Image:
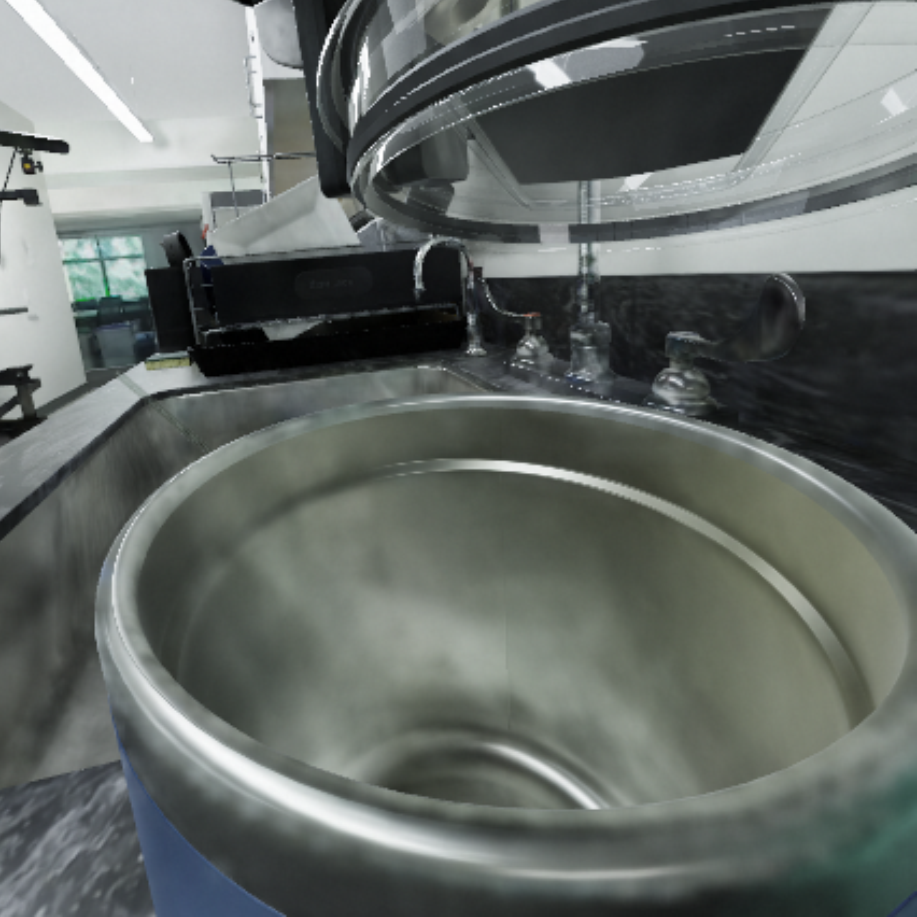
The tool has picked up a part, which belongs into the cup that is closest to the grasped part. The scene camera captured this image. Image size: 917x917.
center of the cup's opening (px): (459, 473)
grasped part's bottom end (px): (618, 205)
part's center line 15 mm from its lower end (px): (623, 102)
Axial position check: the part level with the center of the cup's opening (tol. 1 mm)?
no
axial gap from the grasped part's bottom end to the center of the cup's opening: 34.9 mm
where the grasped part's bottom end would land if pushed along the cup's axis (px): (615, 427)
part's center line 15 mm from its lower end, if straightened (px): (619, 96)
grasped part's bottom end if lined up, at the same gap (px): (444, 211)
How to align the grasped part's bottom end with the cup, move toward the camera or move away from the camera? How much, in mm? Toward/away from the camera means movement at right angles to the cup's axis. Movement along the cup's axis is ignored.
toward, 21.5 mm
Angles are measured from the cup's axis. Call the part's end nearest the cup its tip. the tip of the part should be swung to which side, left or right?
right
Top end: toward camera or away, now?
away
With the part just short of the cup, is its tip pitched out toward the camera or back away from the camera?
Out toward the camera
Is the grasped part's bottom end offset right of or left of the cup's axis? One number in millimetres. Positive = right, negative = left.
22.2
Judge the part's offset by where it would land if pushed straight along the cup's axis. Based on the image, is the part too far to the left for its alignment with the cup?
No
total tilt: 10.3 degrees
